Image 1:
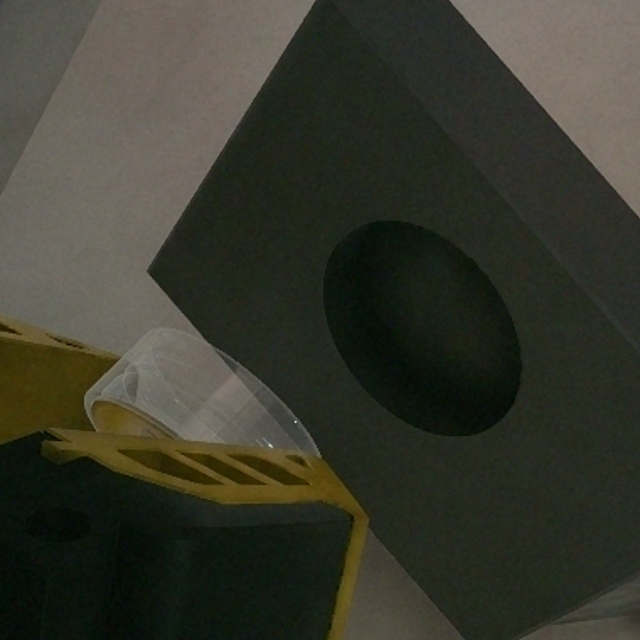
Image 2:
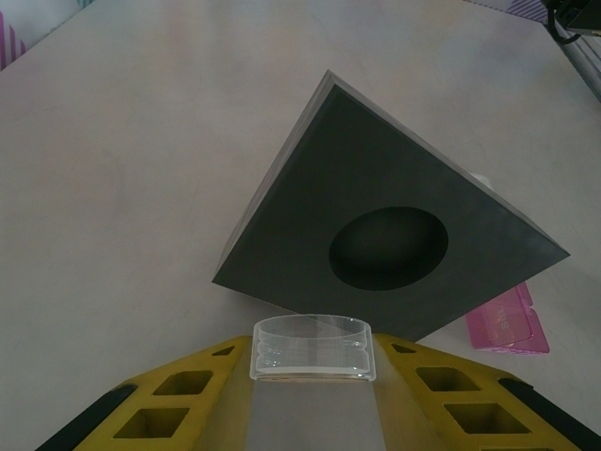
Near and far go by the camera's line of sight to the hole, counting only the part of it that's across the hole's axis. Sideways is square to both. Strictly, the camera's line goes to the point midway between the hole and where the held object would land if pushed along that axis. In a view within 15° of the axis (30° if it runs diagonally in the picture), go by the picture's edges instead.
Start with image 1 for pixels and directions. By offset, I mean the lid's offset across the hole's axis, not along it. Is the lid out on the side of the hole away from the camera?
Yes

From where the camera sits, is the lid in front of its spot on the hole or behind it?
behind

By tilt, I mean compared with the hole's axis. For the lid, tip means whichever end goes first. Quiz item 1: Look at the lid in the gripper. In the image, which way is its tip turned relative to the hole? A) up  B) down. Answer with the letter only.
A

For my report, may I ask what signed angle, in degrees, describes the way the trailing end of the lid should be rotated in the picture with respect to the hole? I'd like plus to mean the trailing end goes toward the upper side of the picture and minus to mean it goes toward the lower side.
+11°

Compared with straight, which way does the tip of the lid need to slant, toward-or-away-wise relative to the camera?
Away from the camera
